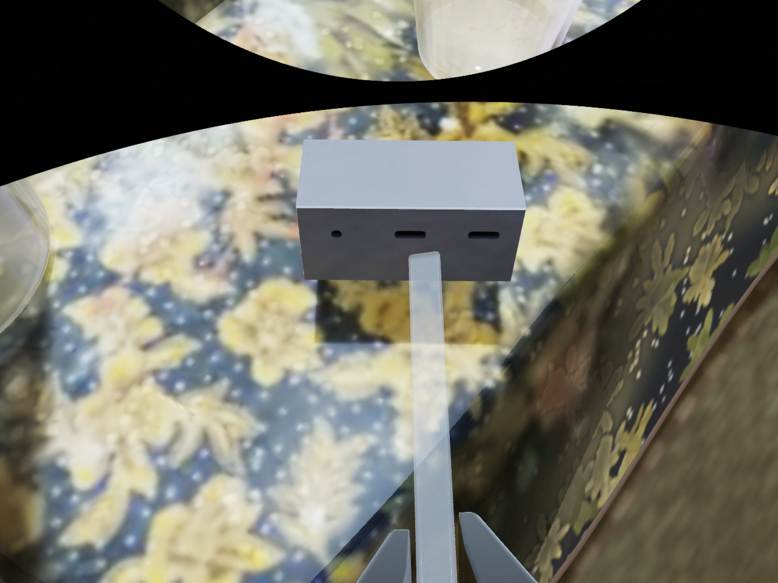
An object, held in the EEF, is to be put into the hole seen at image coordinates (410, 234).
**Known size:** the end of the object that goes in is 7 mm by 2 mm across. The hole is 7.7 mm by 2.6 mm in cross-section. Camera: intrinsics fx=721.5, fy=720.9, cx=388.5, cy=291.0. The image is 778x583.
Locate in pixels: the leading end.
x=424, y=254
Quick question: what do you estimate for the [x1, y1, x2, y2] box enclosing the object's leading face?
[408, 250, 439, 258]
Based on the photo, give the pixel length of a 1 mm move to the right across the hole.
4.1
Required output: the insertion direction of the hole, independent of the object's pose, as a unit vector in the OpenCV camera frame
[0.00, -0.76, 0.65]
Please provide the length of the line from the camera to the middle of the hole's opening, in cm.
17.7 cm
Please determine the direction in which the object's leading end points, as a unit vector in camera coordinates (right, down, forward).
[-0.01, -0.85, 0.53]
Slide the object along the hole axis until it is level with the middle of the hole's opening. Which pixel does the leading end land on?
x=422, y=210
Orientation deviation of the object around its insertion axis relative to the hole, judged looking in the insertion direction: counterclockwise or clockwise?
counterclockwise
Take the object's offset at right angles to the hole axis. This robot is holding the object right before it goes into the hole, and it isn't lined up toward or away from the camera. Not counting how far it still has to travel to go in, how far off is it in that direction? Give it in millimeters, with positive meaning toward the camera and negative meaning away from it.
+8.1 mm
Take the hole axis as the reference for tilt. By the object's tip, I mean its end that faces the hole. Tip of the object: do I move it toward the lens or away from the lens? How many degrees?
Away from the lens, 8°
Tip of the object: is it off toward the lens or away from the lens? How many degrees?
Toward the lens, 8°
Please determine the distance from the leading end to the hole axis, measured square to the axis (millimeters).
8.6
